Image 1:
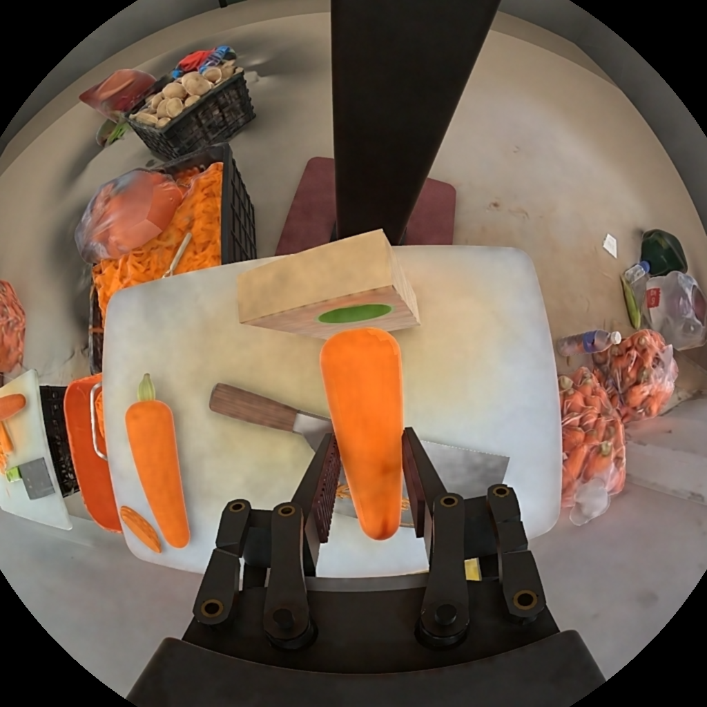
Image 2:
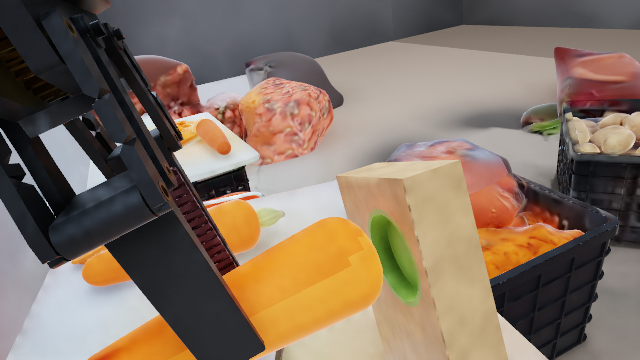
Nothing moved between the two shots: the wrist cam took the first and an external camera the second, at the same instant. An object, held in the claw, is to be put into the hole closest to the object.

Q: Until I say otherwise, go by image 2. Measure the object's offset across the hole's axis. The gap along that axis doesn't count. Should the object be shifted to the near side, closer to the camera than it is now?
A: No

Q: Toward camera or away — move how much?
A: 5.0 mm away from the camera.

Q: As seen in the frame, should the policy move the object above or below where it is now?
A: Below

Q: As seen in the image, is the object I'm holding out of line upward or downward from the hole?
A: upward

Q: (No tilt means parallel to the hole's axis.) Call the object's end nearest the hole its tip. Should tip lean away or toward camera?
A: away

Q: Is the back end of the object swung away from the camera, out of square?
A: Yes

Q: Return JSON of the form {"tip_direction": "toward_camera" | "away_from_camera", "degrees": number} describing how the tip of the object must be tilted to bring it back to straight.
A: {"tip_direction": "away_from_camera", "degrees": 6}

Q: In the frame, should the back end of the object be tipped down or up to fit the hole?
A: up

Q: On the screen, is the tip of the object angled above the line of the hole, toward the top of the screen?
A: Yes
